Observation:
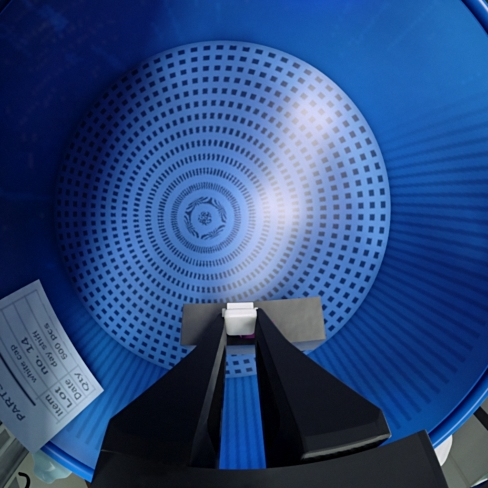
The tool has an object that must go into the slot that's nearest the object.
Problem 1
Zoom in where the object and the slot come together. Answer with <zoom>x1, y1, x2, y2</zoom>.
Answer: <zoom>170, 270, 290, 390</zoom>
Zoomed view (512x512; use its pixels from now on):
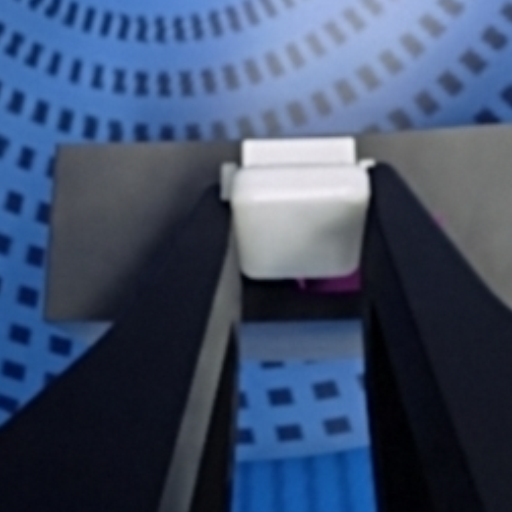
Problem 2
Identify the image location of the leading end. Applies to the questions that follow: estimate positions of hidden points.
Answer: (298, 253)
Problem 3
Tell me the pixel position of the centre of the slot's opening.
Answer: (359, 258)
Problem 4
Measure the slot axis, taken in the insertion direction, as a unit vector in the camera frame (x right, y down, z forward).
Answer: [0.10, 0.55, 0.83]
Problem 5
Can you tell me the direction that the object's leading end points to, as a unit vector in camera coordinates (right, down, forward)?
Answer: [-0.02, 0.66, 0.75]
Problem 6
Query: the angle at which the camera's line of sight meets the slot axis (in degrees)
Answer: 13
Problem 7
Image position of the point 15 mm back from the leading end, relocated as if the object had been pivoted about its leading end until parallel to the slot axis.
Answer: (281, 221)
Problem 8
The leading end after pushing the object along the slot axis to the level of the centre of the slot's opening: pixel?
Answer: (303, 262)
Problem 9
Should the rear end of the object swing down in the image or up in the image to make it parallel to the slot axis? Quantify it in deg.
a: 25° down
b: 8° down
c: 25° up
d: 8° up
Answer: b
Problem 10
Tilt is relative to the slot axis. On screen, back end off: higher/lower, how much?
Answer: Higher, 8°
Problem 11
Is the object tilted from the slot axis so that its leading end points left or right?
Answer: Left
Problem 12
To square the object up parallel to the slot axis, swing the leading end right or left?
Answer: Right
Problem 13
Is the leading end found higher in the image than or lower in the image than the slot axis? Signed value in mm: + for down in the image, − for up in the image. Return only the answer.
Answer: 0.3
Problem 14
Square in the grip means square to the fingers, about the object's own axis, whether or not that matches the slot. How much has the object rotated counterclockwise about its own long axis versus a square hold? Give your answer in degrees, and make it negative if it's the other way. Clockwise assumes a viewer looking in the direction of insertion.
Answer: 1
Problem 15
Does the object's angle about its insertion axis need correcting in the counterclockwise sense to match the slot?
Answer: No.
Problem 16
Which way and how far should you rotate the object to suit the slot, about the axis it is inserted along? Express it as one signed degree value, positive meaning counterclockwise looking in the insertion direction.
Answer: -2°
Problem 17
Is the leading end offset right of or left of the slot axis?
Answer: Left
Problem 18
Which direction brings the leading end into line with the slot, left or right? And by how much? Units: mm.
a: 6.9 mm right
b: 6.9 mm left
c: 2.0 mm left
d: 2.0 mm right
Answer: a
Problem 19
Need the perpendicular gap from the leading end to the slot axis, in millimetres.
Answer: 6.9
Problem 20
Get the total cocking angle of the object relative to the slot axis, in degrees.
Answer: 11
